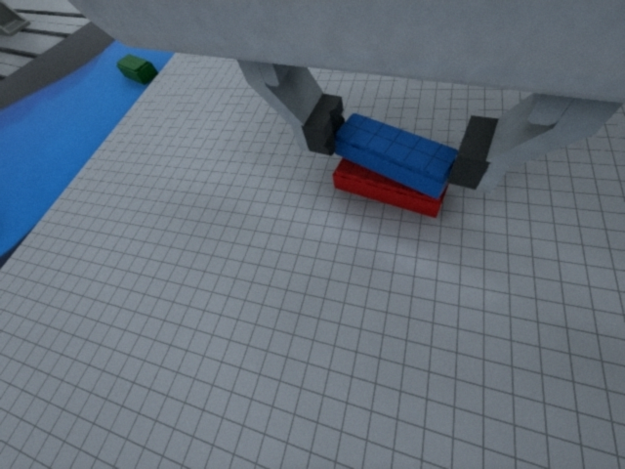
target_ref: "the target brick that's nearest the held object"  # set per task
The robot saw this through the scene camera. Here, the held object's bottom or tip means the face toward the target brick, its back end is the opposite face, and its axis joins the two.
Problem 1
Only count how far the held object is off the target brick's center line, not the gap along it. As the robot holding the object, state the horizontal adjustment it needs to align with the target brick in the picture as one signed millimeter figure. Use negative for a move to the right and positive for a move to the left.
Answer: +0.7 mm

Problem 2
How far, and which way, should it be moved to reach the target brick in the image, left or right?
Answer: 0.7 mm left

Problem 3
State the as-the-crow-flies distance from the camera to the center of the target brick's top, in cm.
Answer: 12.7 cm

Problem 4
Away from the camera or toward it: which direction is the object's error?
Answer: Away from the camera.

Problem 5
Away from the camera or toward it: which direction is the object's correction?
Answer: Toward the camera.

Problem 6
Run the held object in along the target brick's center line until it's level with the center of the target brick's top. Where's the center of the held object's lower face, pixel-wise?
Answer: (391, 167)

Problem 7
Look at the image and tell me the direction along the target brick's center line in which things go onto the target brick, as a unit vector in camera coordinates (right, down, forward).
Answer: [0.18, 0.48, 0.86]

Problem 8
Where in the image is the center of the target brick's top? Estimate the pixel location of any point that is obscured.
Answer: (389, 172)

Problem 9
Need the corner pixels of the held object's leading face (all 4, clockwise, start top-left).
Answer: (354, 129), (457, 169), (437, 199), (334, 153)

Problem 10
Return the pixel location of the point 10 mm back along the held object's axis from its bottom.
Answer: (393, 144)

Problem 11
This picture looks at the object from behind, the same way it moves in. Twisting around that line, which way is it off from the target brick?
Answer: Clockwise.

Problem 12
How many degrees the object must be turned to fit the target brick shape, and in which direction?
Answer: 10° counterclockwise

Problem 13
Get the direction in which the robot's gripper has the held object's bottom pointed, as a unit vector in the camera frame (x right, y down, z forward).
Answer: [0.21, 0.41, 0.89]

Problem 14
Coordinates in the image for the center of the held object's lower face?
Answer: (392, 161)

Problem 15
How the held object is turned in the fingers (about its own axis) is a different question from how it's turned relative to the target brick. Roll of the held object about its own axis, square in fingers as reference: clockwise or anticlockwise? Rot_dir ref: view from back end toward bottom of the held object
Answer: Clockwise

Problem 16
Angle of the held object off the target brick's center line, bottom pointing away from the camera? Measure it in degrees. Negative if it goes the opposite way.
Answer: 4

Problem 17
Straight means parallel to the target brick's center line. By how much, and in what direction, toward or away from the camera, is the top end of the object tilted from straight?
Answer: 4° toward the camera

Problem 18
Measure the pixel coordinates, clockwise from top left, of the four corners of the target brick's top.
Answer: (346, 148), (450, 173), (440, 200), (333, 171)
